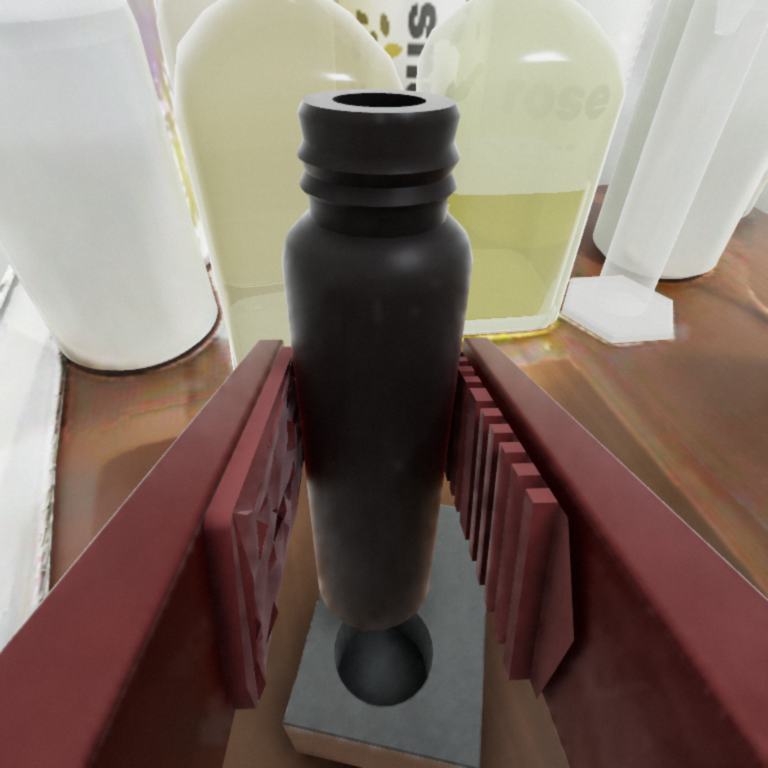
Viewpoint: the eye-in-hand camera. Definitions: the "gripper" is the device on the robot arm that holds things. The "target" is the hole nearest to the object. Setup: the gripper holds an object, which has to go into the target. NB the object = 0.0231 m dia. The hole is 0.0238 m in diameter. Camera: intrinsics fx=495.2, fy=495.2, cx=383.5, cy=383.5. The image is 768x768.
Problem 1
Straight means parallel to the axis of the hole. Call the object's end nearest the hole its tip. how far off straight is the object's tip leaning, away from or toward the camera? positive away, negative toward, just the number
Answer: -7°
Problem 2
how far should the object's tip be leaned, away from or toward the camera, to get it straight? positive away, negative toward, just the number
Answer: +7°
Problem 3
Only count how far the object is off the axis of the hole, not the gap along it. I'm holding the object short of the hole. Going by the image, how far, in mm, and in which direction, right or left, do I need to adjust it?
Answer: 2.6 mm, right
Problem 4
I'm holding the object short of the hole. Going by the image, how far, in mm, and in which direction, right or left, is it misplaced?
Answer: 2.6 mm, left
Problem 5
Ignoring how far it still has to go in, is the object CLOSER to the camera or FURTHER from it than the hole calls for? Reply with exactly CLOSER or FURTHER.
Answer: FURTHER
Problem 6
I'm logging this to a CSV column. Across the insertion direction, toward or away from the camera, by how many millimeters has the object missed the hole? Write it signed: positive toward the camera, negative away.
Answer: -4.9
